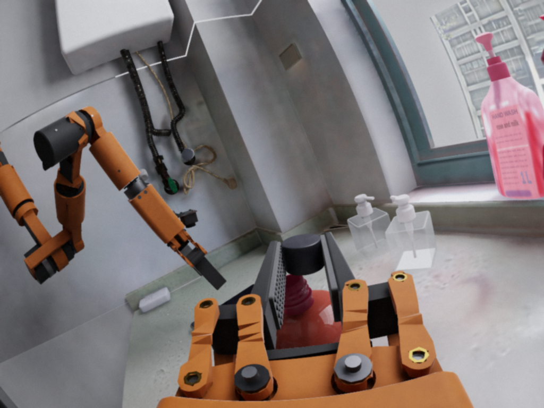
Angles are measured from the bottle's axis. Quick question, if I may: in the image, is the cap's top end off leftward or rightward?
It is off 12° rightward.
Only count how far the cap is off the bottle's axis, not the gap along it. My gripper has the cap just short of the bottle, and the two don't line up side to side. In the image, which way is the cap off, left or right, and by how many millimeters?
Right, 14.6 mm
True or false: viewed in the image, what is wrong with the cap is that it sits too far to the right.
True
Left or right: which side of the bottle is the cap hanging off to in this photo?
right
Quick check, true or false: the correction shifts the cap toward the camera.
False
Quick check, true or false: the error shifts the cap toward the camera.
True
